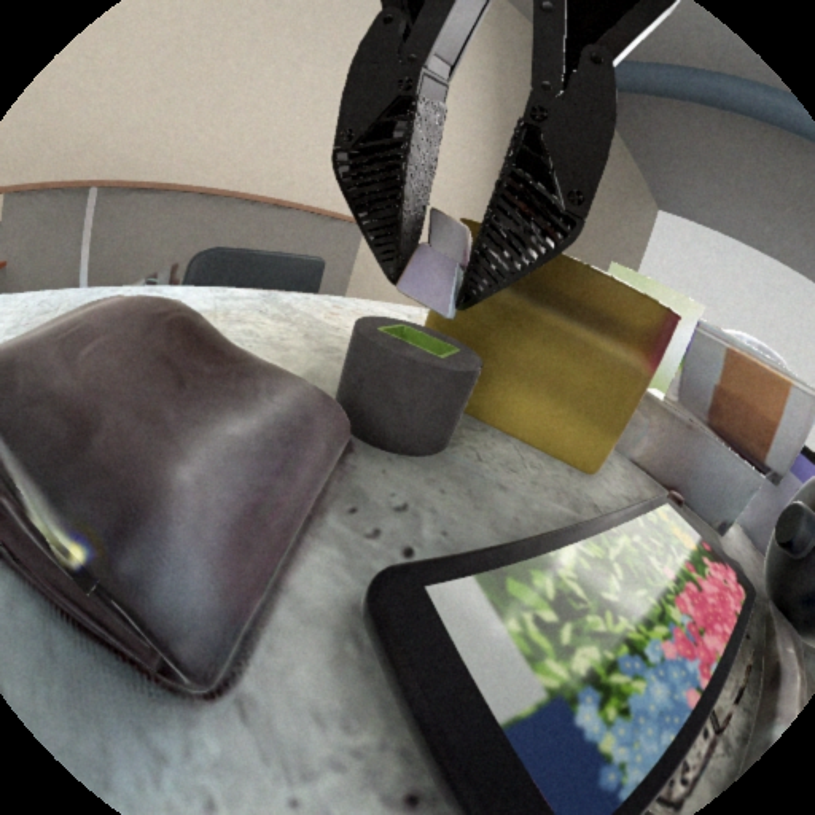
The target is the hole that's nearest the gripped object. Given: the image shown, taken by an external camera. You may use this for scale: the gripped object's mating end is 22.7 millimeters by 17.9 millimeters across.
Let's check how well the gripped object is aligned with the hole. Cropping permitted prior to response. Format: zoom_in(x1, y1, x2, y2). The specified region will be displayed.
zoom_in(280, 190, 490, 400)
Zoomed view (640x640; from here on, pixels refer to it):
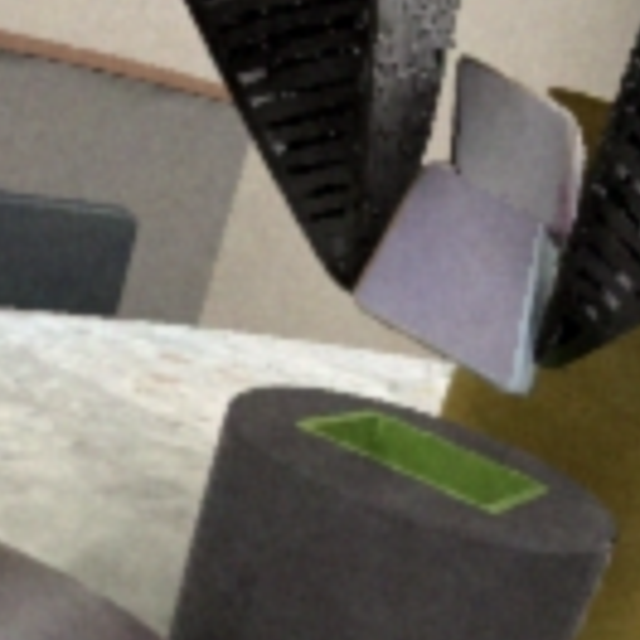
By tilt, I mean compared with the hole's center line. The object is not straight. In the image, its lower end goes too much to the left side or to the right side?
left
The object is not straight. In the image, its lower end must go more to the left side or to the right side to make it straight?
right
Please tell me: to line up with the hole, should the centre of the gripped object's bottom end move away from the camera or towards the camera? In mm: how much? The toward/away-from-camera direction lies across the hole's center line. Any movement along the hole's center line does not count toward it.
Can't tell exactly from this view: somewhere between 4.0 mm towards and 8.0 mm away. I'd look again from closer, or from another side.
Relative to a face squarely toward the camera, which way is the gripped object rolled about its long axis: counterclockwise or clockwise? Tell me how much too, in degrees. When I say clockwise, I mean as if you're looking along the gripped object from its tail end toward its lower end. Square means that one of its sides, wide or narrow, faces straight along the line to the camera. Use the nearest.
12 degrees clockwise
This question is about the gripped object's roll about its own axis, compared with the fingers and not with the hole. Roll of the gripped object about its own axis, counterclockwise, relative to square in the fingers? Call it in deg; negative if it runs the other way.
0
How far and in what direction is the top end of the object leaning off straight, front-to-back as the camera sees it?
6° away from the camera
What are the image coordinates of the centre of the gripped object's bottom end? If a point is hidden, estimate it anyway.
(442, 354)
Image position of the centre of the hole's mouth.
(427, 456)
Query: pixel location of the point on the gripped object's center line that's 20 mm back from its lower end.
(523, 214)
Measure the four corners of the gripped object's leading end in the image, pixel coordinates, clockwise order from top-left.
(345, 304), (384, 319), (529, 401), (511, 396)
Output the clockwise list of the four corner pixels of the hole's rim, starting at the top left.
(308, 426), (380, 415), (539, 485), (485, 506)
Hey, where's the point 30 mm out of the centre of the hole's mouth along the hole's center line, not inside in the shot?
(505, 234)
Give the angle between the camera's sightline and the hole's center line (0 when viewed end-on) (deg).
76
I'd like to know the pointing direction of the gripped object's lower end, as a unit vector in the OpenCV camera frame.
[-0.48, 0.82, 0.31]
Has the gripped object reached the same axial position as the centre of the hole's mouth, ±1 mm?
no
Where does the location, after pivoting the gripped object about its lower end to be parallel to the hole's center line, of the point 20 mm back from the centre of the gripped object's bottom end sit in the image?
(495, 200)
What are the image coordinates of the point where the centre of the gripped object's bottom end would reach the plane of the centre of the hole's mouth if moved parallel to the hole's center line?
(408, 455)
